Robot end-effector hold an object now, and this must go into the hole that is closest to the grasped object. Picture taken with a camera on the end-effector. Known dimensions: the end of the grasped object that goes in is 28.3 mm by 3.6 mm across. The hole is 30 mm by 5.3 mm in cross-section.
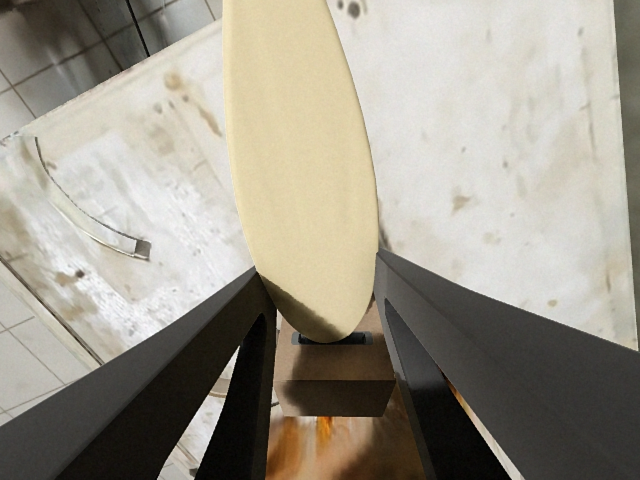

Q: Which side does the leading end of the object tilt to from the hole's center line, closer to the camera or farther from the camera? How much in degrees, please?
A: 6.9° farther
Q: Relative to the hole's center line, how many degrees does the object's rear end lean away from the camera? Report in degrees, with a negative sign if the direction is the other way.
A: -6.9
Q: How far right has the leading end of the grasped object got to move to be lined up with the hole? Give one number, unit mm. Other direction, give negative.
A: -0.2
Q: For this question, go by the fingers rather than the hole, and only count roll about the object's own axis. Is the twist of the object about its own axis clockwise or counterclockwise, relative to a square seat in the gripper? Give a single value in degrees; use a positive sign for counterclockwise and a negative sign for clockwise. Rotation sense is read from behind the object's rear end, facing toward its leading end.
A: +5.4
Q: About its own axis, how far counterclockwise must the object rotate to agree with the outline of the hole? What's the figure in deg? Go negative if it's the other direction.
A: -9.4
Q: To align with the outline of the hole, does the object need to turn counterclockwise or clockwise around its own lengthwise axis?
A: Clockwise
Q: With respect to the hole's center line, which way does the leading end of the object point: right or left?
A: Right
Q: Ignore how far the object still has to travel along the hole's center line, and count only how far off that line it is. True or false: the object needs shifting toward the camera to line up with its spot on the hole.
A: False
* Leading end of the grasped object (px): [332, 338]
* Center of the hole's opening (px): [331, 338]
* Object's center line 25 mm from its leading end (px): [326, 307]
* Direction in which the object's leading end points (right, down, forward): [0.11, 0.72, 0.68]
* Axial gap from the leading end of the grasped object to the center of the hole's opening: 6.0 mm
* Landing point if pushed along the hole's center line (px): [332, 345]
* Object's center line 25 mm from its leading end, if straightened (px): [332, 299]
